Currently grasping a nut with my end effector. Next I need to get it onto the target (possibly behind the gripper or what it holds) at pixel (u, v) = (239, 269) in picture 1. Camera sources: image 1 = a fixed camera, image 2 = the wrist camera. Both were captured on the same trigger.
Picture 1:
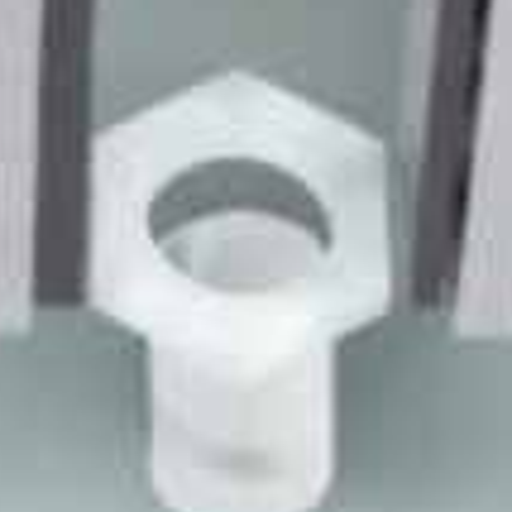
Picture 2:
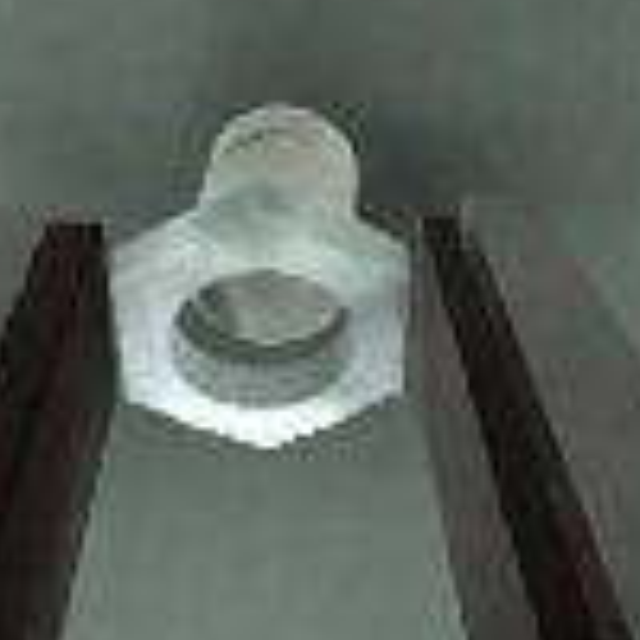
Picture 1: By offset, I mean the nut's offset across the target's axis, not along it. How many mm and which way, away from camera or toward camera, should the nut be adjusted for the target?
1 mm away from the camera.
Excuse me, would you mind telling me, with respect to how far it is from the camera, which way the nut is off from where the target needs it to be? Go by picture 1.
Too near the camera
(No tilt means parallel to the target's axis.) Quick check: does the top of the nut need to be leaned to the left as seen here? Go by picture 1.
Yes.
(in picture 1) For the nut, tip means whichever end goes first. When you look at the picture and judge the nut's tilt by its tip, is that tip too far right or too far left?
The tip is too far left.
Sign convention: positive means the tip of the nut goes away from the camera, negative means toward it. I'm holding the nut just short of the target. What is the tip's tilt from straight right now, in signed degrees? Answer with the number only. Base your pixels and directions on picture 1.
15
